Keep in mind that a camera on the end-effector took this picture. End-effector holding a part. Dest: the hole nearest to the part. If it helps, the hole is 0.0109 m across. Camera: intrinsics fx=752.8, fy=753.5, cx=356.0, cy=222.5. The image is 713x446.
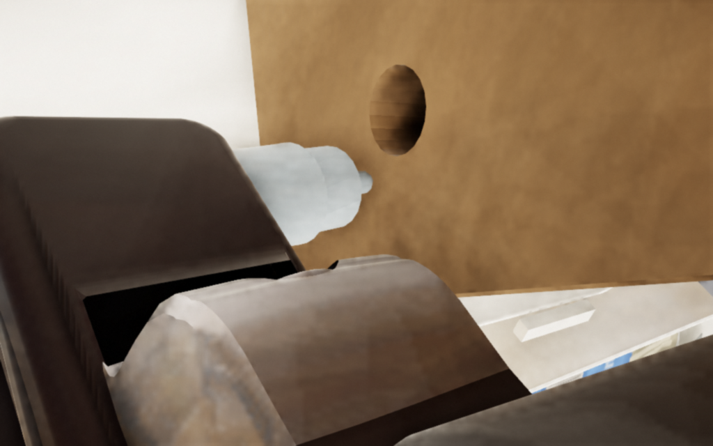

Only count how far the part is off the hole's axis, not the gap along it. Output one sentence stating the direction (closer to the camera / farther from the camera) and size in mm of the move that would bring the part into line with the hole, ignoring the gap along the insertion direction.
Move it 2.2 mm closer to the camera.
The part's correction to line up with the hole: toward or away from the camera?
Toward
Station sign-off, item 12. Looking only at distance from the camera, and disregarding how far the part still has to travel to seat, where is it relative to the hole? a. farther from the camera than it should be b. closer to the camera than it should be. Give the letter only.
a
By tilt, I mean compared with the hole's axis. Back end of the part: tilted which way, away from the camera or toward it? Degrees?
Toward the camera, 12°
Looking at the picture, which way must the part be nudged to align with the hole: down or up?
Up
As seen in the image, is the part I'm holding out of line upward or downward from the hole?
downward
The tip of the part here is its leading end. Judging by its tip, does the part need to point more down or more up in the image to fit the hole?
down
